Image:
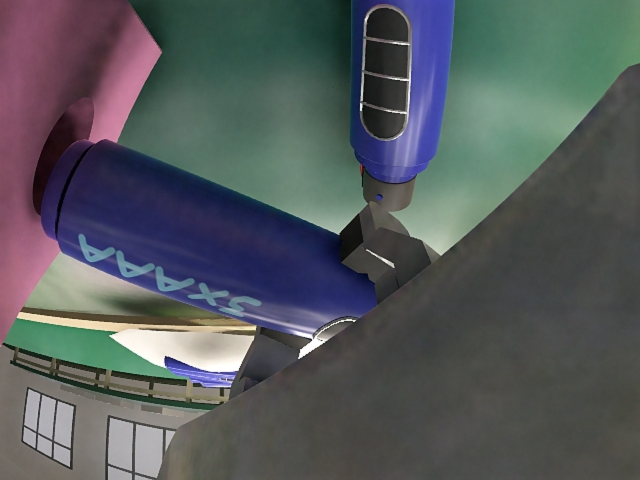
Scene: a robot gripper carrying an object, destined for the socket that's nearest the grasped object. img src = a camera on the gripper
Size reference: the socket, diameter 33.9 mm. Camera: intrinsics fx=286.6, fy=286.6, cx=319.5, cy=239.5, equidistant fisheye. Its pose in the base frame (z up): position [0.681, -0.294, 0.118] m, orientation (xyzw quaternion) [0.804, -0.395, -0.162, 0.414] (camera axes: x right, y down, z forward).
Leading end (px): x=60, y=185
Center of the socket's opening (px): x=64, y=156
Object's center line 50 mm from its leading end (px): x=218, y=249
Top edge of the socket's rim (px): x=92, y=101
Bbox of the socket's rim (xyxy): [32, 97, 94, 215]
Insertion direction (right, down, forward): [-0.77, -0.34, -0.54]
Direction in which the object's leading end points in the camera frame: [-0.78, -0.34, -0.52]
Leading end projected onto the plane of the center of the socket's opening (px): x=53, y=182
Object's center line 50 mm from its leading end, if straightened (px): x=217, y=249

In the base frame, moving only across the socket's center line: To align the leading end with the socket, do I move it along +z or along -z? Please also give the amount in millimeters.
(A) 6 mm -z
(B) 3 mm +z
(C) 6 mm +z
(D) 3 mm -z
A

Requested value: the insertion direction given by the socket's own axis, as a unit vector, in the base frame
[0.00, 1.00, 0.00]

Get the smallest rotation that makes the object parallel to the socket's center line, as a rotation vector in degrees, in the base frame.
[0, 0, -1]

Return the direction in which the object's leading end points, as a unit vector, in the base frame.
[-0.01, 1.00, -0.01]

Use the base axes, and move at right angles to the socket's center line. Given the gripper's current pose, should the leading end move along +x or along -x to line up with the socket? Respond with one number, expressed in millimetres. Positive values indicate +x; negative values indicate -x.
+4

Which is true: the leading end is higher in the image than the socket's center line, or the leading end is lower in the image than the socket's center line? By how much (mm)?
Lower, 7 mm

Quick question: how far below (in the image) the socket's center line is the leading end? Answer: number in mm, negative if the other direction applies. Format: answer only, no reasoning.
+7
